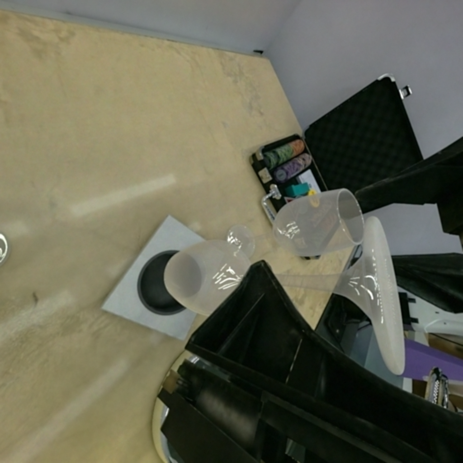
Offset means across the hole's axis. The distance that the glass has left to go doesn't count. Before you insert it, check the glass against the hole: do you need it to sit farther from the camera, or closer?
Closer
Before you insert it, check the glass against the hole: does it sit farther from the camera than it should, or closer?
Farther
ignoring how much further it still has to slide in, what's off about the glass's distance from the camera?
it's too far
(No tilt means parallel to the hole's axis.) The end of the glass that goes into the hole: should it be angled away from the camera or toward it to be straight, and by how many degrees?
Away from the camera, 9°
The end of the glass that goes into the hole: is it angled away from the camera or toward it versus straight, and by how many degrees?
Toward the camera, 9°
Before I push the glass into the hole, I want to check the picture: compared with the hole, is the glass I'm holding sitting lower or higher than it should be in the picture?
higher
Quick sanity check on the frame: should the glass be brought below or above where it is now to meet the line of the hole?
Below
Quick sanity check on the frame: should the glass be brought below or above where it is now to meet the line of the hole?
Below
